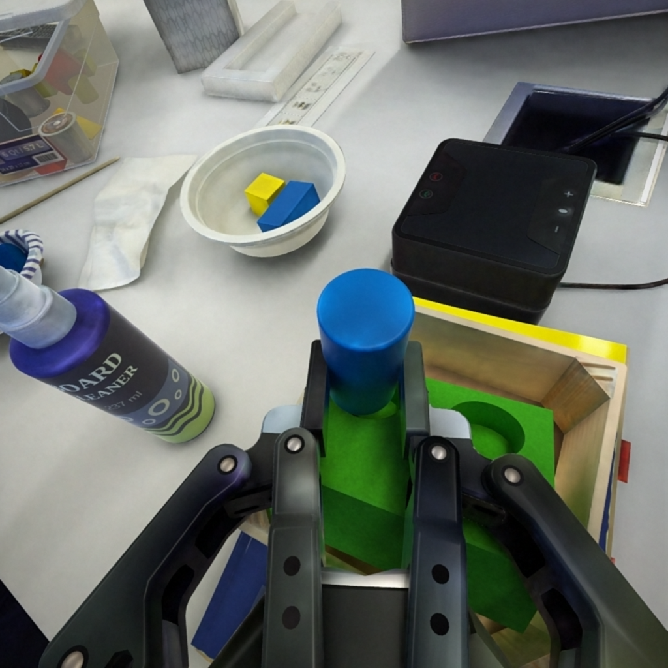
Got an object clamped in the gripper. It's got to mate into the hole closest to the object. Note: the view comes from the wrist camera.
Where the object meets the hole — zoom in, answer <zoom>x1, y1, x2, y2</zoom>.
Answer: <zoom>220, 230, 470, 480</zoom>
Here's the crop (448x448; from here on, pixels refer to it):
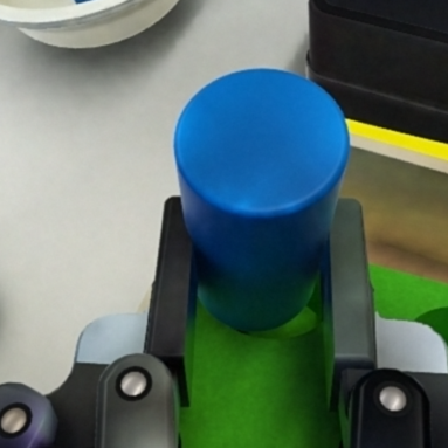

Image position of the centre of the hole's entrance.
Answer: (270, 294)

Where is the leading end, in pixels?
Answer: (254, 273)

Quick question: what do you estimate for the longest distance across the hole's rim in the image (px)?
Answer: 122 px

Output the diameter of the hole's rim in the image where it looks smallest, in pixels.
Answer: 83 px

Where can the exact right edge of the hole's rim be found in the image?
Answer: (332, 297)

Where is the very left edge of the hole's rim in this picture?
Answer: (208, 290)

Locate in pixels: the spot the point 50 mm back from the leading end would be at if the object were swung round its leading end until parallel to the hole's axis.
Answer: (261, 80)

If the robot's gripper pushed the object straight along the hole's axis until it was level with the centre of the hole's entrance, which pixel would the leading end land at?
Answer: (253, 295)

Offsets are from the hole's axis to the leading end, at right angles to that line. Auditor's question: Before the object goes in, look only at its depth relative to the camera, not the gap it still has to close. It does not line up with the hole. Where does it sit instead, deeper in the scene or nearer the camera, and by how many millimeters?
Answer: Nearer the camera, 1 mm

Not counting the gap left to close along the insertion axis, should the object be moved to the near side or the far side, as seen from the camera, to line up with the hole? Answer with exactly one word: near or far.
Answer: far

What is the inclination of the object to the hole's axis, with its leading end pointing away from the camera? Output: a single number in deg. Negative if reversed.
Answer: 27.6

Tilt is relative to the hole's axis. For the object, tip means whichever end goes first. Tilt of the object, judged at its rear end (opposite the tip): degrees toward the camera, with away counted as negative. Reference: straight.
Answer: 27.6°
